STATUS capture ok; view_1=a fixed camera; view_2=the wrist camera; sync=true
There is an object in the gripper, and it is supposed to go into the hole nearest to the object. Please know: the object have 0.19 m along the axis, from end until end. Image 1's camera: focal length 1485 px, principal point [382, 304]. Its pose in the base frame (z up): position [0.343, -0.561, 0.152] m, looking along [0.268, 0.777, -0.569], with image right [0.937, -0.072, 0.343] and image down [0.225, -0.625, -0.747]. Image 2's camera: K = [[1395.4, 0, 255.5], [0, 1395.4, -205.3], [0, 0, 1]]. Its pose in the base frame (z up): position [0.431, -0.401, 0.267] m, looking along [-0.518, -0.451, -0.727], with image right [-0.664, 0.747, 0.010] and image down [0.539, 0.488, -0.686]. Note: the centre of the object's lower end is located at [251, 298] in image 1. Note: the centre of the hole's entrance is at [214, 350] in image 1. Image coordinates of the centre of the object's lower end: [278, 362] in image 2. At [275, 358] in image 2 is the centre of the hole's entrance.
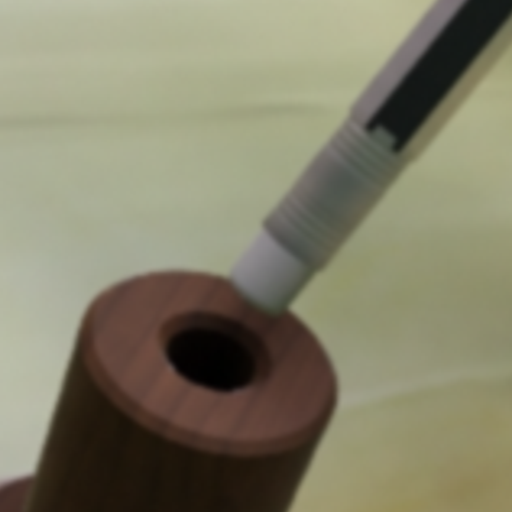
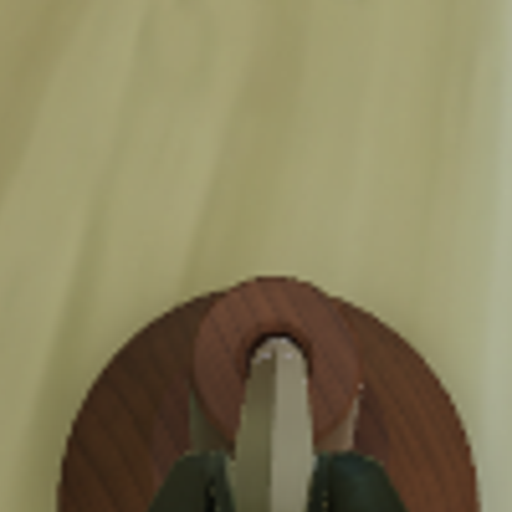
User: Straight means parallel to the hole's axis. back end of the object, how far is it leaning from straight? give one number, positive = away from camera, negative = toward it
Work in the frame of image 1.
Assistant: +22°
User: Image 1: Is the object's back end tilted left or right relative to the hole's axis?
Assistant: Right
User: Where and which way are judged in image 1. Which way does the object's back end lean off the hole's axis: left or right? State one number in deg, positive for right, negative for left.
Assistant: 17
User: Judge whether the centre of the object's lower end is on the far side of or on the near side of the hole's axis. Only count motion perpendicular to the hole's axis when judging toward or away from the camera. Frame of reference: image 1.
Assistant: Far side
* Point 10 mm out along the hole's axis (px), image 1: [244, 272]
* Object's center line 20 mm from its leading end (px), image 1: [381, 136]
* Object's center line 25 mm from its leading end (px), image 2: [277, 388]
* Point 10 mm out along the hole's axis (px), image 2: [276, 330]
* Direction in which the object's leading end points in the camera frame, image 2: [0.02, 0.27, 0.96]
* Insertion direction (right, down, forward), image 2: [-0.01, 0.69, 0.73]
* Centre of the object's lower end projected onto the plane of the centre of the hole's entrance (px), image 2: [277, 377]
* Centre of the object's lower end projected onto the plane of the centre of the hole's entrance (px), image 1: [234, 340]
